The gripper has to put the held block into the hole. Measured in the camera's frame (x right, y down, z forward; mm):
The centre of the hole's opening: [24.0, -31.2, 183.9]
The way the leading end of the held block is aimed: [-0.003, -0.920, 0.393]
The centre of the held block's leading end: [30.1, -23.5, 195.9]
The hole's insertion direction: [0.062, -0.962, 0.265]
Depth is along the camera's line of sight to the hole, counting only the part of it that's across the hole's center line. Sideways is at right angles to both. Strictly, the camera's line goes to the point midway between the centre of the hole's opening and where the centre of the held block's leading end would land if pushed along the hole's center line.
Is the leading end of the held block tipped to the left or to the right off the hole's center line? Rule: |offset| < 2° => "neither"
Left
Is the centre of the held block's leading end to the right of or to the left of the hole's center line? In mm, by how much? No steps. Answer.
4.7 mm right
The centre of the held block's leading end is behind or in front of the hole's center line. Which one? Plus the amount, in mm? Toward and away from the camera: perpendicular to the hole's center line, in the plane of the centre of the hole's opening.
14.4 mm behind
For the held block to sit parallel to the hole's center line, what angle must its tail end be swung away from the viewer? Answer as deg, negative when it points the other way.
7
